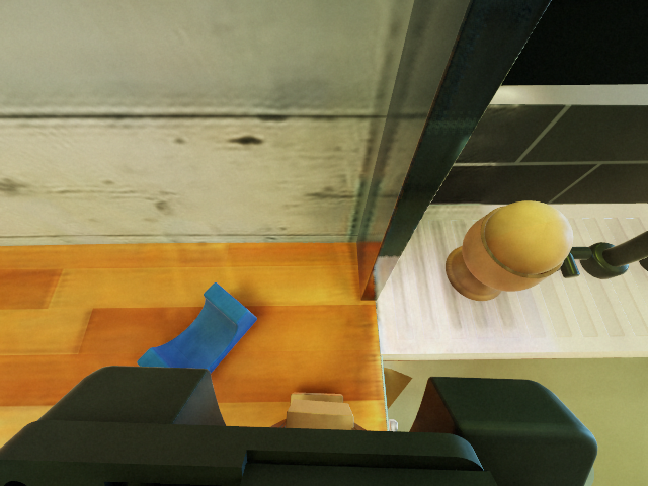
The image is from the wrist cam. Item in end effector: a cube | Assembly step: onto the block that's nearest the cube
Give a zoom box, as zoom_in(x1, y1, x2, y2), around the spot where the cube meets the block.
zoom_in(240, 336, 390, 486)
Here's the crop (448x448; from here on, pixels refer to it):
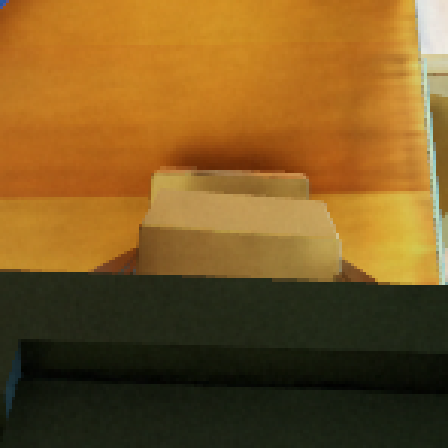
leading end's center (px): (235, 288)
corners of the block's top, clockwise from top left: (150, 170), (311, 176), (310, 363), (136, 357)
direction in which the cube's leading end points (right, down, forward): [-0.01, 0.33, 0.94]
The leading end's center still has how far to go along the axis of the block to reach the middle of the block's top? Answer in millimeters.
Unclear from nearly end-on: roughly 1 to 21 mm. A look from the side would help.
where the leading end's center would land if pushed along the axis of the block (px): (236, 278)
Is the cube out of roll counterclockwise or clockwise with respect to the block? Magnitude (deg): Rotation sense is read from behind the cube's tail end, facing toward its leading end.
clockwise, 2.0°
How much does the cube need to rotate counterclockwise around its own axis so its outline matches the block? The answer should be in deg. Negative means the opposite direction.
2.0
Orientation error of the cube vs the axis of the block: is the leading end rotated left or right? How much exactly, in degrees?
Hard to tell from this view: somewhere between 7.0° left and 22.0° right. A closer look or another angle would help.
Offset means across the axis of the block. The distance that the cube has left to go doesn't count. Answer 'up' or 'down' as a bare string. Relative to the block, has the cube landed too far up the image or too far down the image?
down
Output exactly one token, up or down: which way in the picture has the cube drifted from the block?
down
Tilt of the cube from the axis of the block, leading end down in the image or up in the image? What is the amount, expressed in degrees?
Can't tell exactly from this view: somewhere between 11.0° up and 18.0° down. I'd look again from closer, or from another side.
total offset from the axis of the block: 2.9 mm
